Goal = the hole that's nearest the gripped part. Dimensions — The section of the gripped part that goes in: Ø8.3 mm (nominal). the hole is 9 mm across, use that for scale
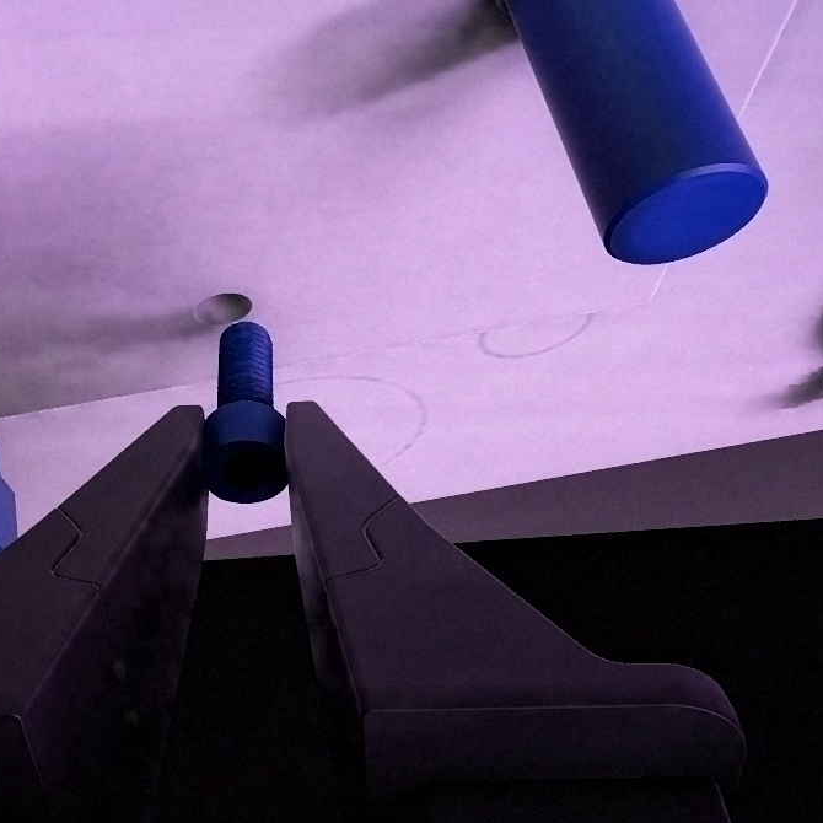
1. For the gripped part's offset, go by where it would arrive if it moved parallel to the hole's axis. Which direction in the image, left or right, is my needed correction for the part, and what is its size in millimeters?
Left, 2.5 mm
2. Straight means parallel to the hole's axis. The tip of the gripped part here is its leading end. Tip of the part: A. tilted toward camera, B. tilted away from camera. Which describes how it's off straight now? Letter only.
B
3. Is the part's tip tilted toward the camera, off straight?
No.
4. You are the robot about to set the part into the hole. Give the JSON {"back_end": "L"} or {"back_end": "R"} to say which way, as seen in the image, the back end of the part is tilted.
{"back_end": "L"}
